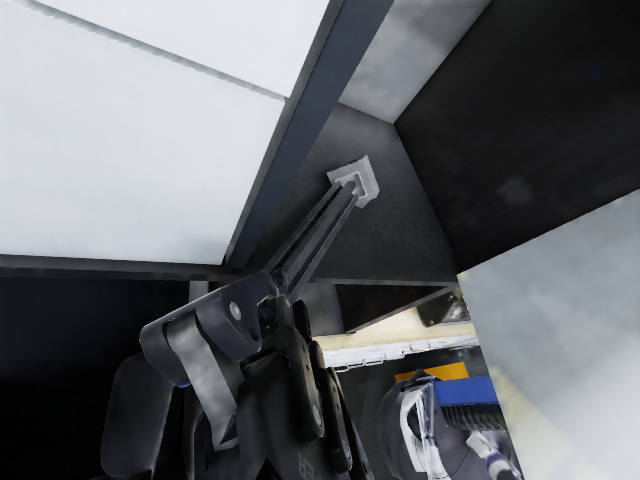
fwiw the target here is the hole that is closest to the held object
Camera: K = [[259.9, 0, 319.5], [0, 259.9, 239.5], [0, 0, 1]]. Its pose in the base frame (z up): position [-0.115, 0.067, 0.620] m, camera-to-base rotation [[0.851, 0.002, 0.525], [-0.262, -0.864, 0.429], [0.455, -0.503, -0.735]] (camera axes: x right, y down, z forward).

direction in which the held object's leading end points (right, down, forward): [0.39, -0.57, 0.72]
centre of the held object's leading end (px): (346, 191)
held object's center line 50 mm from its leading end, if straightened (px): (334, 205)
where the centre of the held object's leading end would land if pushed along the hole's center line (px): (349, 187)
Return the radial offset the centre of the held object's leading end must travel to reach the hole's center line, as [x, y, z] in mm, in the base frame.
[1.3, -1.0, 1.0]
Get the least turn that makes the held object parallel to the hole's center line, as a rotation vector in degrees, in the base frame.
[-7, 6, -2]
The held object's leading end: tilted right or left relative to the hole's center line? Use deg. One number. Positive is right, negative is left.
4
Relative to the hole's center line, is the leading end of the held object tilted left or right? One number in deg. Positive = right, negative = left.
4
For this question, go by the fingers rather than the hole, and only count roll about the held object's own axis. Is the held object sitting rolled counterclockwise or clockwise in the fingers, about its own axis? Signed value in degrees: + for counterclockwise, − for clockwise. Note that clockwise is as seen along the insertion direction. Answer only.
-9
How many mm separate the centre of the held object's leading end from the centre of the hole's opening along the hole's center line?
Hard to tell at this size: about 0 to 20 mm. A closer look would help.
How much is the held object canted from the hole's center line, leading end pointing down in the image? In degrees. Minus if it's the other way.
-9
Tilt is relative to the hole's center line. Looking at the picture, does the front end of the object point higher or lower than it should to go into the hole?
higher
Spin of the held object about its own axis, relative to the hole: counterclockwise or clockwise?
clockwise
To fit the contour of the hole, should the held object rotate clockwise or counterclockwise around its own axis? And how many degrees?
counterclockwise, 11 degrees
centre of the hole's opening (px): (351, 187)
